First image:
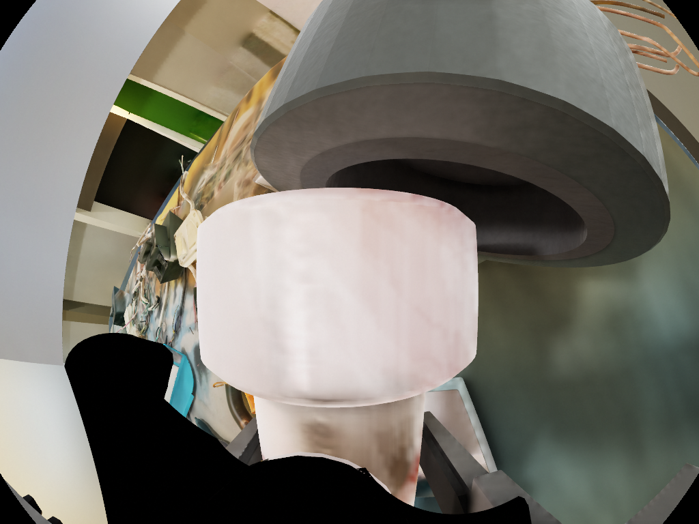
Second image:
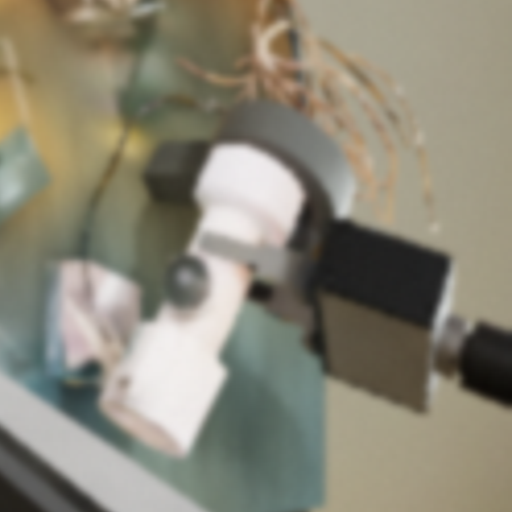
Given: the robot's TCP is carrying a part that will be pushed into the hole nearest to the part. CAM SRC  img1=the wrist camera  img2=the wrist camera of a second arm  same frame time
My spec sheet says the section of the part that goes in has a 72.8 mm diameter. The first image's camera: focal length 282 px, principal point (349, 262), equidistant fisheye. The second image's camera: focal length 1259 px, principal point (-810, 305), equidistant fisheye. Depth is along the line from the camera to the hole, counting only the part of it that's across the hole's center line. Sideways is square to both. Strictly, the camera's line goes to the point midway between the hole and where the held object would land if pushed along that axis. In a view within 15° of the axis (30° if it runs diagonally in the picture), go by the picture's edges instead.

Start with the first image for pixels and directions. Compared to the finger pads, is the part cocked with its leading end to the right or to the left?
Right
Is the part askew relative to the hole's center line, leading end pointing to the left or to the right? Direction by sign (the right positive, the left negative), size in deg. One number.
-14
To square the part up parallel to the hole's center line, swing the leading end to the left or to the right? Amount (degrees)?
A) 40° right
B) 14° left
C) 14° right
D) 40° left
C
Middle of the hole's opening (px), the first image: (454, 222)
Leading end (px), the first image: (336, 225)
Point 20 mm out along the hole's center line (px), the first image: (440, 292)
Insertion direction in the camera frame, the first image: [0.23, -0.97, 0.05]
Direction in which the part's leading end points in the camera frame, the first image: [-0.01, -1.00, 0.05]
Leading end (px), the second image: (258, 174)
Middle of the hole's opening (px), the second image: (266, 198)
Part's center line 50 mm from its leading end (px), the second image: (231, 238)
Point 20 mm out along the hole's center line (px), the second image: (256, 219)
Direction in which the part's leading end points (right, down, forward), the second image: [0.52, -0.85, -0.10]
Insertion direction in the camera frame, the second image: [0.69, -0.72, 0.03]
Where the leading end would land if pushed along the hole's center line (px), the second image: (262, 165)
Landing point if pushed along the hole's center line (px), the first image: (344, 196)
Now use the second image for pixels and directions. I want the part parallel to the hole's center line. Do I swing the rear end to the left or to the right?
Left
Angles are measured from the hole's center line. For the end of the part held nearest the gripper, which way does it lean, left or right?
right
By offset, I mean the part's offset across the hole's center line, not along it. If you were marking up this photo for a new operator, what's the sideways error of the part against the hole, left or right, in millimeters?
Left, 13.4 mm
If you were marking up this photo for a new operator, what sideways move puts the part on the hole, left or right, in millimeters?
Right, 13.4 mm
